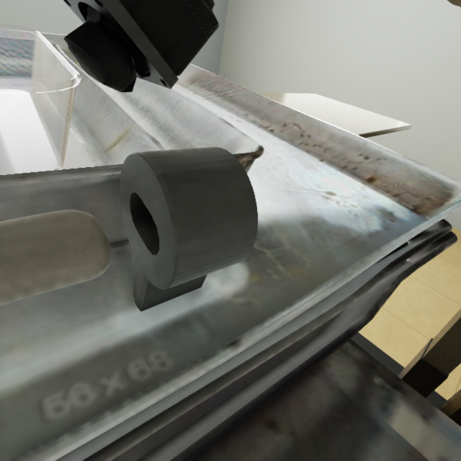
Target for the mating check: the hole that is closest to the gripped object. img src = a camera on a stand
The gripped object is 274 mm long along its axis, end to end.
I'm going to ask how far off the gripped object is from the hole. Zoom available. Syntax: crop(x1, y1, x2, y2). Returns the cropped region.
crop(0, 100, 220, 320)
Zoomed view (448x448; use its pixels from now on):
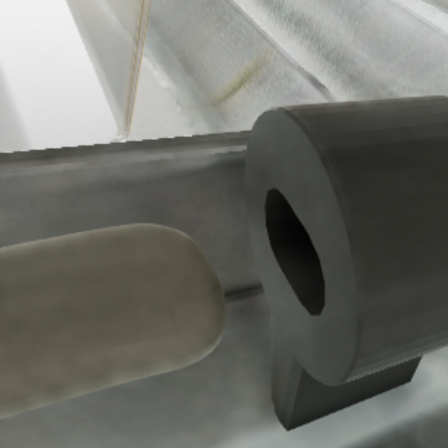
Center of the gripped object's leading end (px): (212, 280)
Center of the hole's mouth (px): (292, 251)
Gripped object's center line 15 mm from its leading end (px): (108, 307)
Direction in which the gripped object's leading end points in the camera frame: [0.78, -0.25, 0.58]
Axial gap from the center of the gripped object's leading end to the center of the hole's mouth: 14.7 mm
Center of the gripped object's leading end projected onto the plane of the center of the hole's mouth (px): (299, 261)
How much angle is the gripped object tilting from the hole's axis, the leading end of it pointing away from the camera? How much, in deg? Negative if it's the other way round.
+1
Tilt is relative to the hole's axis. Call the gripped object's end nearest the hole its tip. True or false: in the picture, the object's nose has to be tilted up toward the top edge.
False
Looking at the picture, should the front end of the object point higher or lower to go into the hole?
lower
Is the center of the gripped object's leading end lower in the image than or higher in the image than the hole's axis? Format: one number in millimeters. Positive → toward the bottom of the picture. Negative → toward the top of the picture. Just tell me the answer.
+2.0
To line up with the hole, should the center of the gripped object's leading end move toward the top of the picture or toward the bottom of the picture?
Up
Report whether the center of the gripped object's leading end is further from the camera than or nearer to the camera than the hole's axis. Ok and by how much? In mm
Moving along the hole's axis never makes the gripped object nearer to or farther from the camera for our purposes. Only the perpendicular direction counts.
2.0 mm nearer
